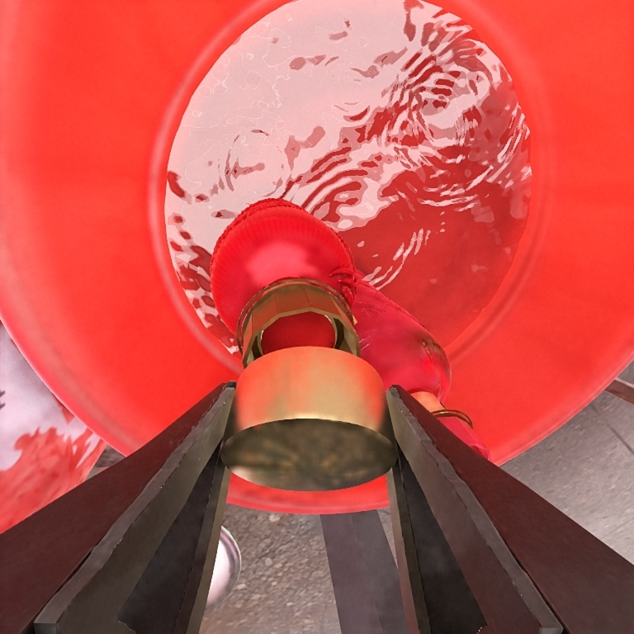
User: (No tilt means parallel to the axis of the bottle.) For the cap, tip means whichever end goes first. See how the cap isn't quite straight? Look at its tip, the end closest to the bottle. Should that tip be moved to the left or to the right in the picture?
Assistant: Left
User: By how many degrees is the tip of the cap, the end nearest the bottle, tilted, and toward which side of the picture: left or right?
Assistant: 13° to the right
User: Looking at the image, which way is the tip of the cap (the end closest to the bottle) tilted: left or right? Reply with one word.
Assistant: right
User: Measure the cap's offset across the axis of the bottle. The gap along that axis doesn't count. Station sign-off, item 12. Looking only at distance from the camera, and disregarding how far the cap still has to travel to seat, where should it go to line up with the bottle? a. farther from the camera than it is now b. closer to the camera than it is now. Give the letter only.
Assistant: b
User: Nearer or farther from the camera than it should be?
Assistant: farther
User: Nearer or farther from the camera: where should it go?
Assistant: nearer
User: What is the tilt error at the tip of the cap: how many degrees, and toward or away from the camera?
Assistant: 15° toward the camera
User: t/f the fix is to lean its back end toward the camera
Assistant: true
